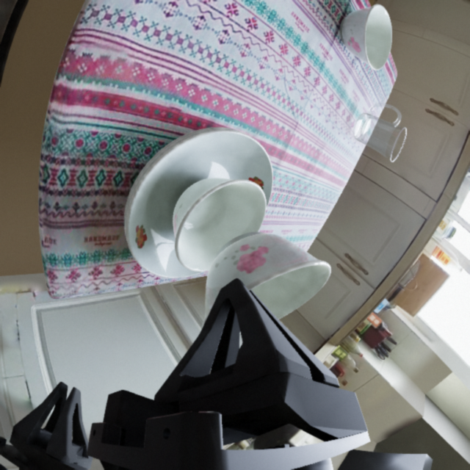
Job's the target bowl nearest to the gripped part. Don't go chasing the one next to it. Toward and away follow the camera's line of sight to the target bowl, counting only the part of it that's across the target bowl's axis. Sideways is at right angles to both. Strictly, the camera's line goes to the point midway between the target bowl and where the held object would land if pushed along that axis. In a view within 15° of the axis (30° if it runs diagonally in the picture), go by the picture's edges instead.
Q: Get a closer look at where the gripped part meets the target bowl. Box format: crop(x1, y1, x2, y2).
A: crop(110, 130, 340, 360)
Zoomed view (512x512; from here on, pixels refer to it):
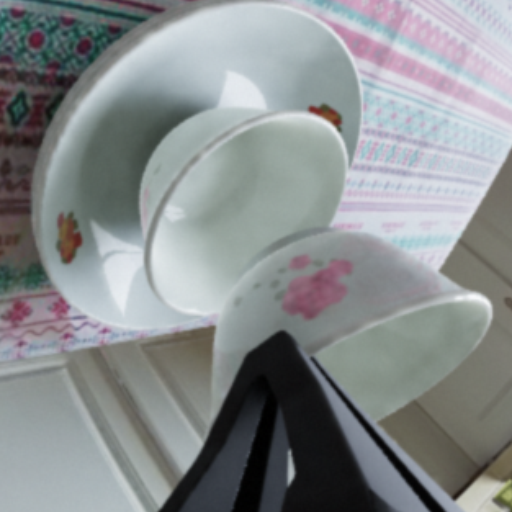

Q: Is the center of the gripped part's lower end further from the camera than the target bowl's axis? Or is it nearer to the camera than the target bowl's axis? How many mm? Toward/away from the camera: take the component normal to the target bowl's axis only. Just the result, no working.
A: 6 mm nearer

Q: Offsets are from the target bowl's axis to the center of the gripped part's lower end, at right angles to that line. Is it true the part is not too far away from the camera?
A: Yes

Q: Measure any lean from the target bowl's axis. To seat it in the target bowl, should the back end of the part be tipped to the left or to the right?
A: right

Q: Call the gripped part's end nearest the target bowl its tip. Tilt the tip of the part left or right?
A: Left

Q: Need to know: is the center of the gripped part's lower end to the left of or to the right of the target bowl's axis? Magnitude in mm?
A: 3 mm left

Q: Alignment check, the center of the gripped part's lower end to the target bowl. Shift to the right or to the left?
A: Right

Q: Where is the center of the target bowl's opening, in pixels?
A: (257, 223)

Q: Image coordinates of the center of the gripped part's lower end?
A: (297, 274)

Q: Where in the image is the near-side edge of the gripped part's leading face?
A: (268, 245)

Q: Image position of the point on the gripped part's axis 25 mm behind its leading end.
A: (323, 326)

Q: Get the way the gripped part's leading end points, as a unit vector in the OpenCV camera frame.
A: [-0.37, -0.72, 0.58]

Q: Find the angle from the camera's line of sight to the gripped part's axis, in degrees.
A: 59

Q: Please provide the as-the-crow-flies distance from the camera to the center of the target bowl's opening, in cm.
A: 22.6 cm

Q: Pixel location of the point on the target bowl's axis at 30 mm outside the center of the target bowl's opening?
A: (299, 265)

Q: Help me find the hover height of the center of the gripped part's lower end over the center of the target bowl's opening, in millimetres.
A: 36

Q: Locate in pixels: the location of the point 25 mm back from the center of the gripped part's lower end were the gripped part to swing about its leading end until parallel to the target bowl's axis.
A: (338, 316)

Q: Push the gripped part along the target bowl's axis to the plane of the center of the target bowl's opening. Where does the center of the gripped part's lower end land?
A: (246, 222)

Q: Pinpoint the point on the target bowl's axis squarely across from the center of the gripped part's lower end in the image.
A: (308, 274)

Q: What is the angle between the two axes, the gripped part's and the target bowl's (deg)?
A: 15
